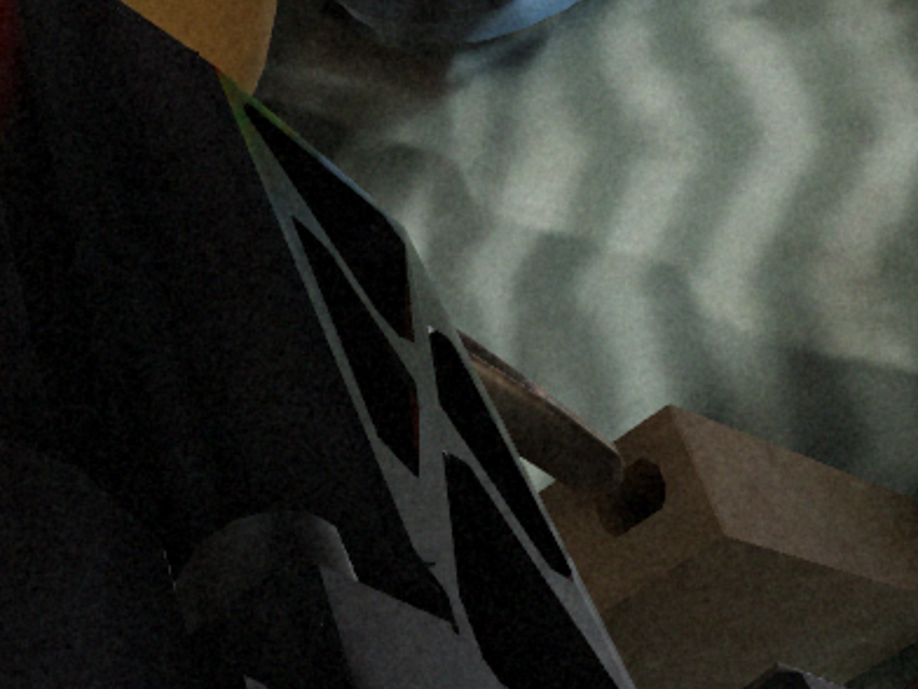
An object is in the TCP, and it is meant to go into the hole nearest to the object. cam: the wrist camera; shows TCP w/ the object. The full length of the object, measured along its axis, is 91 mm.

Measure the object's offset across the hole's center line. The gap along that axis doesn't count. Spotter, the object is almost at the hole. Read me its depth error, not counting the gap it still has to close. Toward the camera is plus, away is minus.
-2 mm
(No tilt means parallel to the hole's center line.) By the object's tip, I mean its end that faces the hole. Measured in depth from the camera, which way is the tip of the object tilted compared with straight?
Toward the camera
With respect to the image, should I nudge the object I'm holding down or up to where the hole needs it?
down
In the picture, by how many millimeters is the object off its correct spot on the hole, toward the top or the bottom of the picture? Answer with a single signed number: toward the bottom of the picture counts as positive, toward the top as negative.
-1 mm
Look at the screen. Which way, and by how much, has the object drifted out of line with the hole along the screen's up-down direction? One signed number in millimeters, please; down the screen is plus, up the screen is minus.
-1 mm
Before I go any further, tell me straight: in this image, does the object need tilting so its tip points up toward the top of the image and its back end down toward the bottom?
Yes
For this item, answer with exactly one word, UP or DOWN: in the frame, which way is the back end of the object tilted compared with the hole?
UP
